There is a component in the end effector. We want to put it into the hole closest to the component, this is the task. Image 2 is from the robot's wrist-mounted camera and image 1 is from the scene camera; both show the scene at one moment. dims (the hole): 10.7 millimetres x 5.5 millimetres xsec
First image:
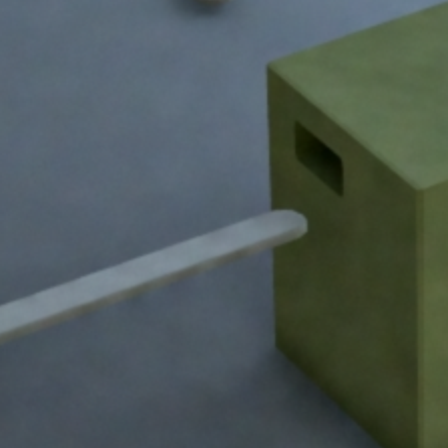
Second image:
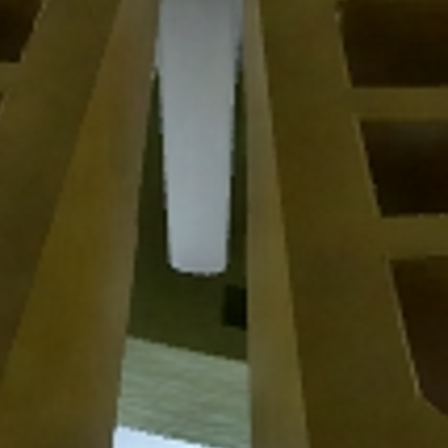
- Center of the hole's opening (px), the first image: [318, 158]
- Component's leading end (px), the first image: [302, 218]
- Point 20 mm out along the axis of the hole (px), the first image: [170, 210]
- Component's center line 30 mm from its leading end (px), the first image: [71, 299]
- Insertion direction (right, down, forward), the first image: [0.87, -0.29, 0.41]
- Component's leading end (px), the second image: [198, 269]
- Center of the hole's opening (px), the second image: [258, 311]
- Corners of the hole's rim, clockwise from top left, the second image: [220, 283], [306, 300], [297, 339], [209, 322]
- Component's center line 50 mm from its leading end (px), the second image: [197, 81]
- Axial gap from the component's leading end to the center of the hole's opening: 7.1 mm
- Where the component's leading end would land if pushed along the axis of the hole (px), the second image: [198, 288]
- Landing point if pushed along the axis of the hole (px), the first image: [354, 199]
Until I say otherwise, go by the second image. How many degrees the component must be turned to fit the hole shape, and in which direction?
9° clockwise
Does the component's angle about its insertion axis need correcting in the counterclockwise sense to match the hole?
No.
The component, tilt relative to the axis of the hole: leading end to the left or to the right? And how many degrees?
0°
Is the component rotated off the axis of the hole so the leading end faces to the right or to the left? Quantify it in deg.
0°
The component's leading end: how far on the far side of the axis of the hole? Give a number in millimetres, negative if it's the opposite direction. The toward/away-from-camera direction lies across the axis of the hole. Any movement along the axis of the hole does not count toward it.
2.9
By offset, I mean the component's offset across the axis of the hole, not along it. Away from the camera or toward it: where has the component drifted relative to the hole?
Away from it
